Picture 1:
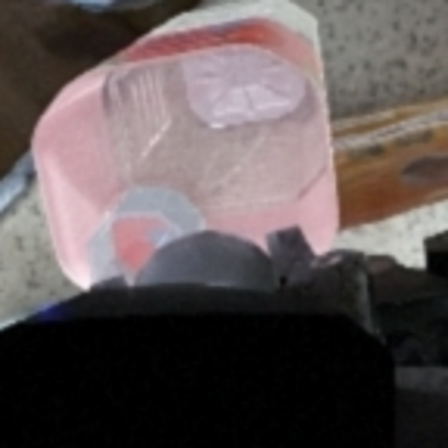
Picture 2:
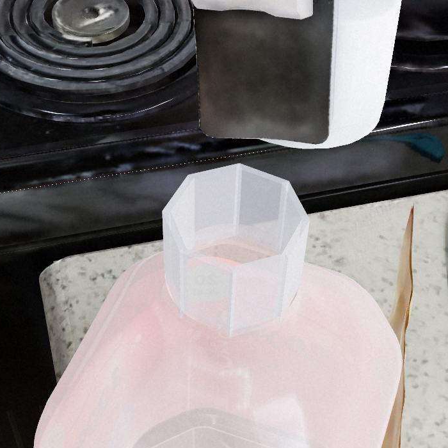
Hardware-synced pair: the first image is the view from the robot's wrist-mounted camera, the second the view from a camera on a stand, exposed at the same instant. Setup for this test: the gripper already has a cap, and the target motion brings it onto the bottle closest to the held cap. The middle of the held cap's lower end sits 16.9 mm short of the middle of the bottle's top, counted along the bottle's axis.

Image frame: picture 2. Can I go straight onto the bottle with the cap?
No. Swing the cap's tail end 4 deg left and 8 deg to the near side, pivoting on its leading end. Move the cap 9 mm left and 15 mm to the near side. Then guide it straight on.
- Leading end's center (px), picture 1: (208, 303)
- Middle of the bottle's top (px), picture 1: (141, 264)
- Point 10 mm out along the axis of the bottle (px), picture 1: (132, 280)
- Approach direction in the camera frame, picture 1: [0.17, -0.34, 0.93]
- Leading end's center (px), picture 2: (293, 96)
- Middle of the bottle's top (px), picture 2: (236, 215)
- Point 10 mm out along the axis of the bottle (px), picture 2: (238, 178)
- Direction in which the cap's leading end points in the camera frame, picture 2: [-0.15, 0.73, 0.67]
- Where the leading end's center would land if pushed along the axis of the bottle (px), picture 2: (286, 162)
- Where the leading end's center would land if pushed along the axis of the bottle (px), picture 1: (216, 272)
